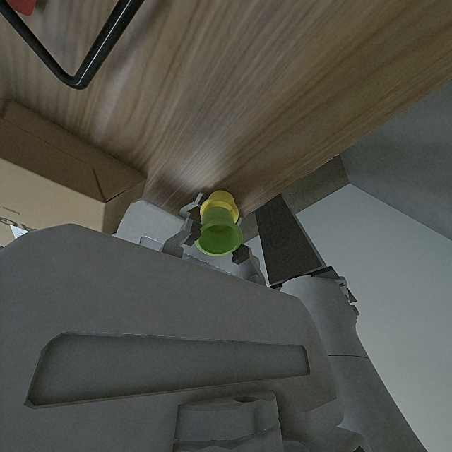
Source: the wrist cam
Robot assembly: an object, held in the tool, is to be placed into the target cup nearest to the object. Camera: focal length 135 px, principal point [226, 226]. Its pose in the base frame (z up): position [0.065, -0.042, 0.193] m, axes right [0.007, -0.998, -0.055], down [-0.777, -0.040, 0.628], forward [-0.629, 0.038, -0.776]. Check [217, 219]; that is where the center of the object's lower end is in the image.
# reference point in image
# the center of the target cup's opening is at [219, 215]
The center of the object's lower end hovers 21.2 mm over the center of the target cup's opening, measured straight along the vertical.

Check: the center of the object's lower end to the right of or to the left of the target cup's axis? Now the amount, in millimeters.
2 mm left
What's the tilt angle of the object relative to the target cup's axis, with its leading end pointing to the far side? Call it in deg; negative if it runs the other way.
2
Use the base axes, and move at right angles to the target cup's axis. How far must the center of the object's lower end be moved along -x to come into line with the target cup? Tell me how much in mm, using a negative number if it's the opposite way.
7
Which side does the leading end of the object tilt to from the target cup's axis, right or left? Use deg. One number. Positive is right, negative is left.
-9
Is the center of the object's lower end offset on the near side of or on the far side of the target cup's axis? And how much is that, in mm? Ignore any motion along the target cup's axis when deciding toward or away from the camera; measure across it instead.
7 mm to the near side
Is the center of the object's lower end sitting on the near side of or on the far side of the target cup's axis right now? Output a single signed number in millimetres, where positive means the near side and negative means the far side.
7
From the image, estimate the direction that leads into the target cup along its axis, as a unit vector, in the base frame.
[0.00, 0.00, -1.00]
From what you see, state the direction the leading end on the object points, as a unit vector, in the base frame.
[-0.02, 0.16, -0.99]
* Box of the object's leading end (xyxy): [201, 206, 232, 231]
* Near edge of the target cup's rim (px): [221, 201]
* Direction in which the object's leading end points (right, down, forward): [-0.10, -0.61, 0.78]
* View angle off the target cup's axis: 35°
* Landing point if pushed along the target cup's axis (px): [218, 210]
